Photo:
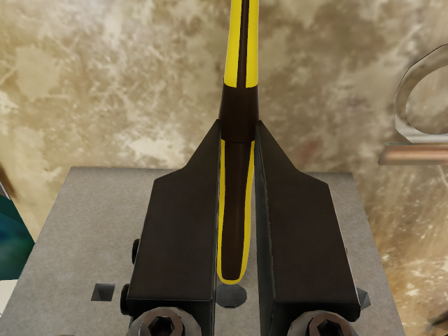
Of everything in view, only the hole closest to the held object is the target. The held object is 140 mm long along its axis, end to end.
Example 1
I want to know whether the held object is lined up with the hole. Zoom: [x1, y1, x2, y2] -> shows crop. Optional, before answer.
[180, 206, 310, 336]
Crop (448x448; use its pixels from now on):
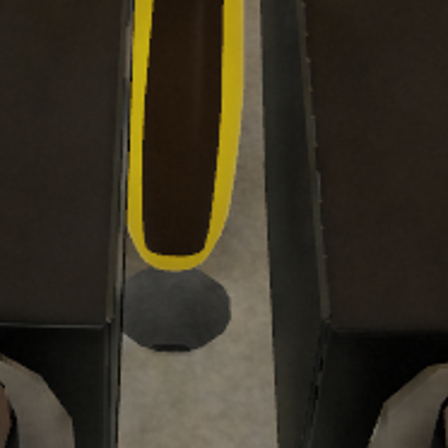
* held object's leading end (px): [172, 260]
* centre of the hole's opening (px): [171, 307]
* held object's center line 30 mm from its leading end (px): [183, 61]
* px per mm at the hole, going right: 9.7
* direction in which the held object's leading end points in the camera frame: [-0.02, 0.78, 0.62]
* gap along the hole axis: 0.9 mm
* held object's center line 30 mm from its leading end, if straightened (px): [179, 66]
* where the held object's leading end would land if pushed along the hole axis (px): [172, 265]
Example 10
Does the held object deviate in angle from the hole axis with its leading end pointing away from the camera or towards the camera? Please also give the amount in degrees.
towards, 1 degree
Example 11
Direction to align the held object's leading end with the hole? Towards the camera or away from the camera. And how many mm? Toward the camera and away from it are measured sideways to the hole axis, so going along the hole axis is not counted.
towards, 5.1 mm
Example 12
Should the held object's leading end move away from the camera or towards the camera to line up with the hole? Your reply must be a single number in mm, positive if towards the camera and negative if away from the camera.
+5.1
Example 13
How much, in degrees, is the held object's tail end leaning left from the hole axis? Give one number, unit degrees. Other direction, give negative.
-1
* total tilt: 1 degree
